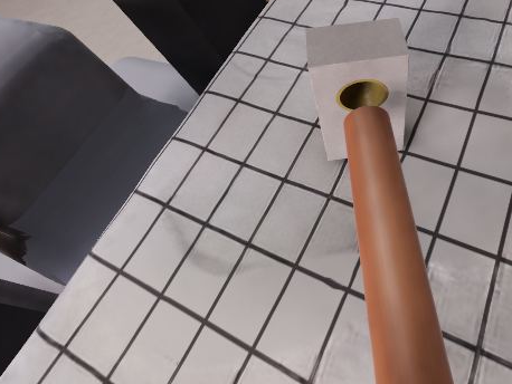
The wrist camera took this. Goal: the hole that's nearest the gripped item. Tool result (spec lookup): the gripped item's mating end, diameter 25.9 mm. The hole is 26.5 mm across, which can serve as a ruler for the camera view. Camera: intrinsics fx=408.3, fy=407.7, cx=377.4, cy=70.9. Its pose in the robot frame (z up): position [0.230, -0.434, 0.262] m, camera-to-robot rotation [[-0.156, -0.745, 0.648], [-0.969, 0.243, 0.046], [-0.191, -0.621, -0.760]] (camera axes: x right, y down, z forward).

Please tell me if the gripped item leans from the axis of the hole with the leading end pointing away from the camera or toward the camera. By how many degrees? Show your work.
If it were straight, the gripped item would be seen about 56° from end-on
It's seen about 49° from end-on
Its rear end leans 56 - 49 = 7° toward the camera, so its leading end points away from the camera
Final answer: 7° away

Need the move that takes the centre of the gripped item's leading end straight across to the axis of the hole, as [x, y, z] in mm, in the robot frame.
[0.0, -0.1, -0.3]

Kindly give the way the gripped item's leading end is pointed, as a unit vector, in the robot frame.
[0.99, 0.03, -0.13]

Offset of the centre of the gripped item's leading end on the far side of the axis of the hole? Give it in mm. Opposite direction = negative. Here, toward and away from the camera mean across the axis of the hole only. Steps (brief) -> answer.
Leading end at x=366, y=120, hole at x=362, y=96
Gap along the axis ≈ 17.4 mm
Pushed straight in, it lands at x=362, y=96
Its miss has a component of 0.3 px toward the camera
Scale that way ≈ 1.04 px/mm
Offset = 0.3 / 1.04 = 0.3 mm
Final answer: -0.3

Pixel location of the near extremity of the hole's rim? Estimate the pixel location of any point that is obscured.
x=360, y=82

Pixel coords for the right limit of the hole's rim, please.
x=385, y=92

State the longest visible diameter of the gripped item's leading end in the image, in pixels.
47

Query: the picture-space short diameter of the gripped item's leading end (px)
31

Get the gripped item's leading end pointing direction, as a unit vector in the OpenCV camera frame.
[-0.16, -0.65, 0.74]
